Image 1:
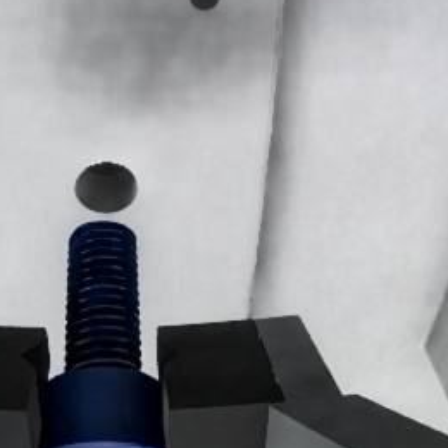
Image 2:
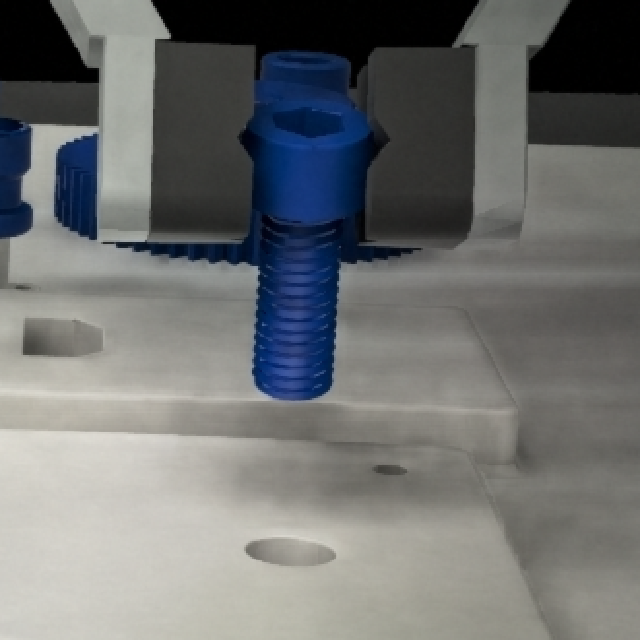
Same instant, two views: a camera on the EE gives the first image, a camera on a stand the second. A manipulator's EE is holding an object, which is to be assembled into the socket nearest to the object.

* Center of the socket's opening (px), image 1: (106, 188)
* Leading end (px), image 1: (102, 238)
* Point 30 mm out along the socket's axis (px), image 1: (111, 351)
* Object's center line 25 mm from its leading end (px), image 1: (104, 434)
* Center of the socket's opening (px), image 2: (290, 550)
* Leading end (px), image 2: (291, 382)
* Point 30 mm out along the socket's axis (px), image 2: (310, 261)
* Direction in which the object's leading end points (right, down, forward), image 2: [-0.02, 0.88, 0.47]
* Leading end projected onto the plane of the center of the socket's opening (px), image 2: (281, 535)
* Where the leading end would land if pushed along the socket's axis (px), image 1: (101, 161)

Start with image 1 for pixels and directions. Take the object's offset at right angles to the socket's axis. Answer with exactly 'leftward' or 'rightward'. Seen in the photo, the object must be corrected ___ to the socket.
rightward

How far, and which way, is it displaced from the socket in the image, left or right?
1 mm left

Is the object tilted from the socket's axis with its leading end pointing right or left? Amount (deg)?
Right, 0.8°

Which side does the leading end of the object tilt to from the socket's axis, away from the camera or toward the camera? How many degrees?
Toward, 11.3°

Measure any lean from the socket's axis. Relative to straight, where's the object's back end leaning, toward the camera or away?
It's leaning away from the camera.

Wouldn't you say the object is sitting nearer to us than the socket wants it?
Yes

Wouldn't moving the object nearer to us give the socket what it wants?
No

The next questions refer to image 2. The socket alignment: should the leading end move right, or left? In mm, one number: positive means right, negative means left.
1

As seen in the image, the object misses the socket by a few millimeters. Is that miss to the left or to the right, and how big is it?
To the left, 1 mm

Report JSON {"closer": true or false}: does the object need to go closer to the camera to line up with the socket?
{"closer": true}

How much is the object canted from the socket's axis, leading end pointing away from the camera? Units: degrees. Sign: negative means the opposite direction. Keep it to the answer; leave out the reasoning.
11.3

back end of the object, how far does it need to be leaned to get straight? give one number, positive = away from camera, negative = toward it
+11.3°
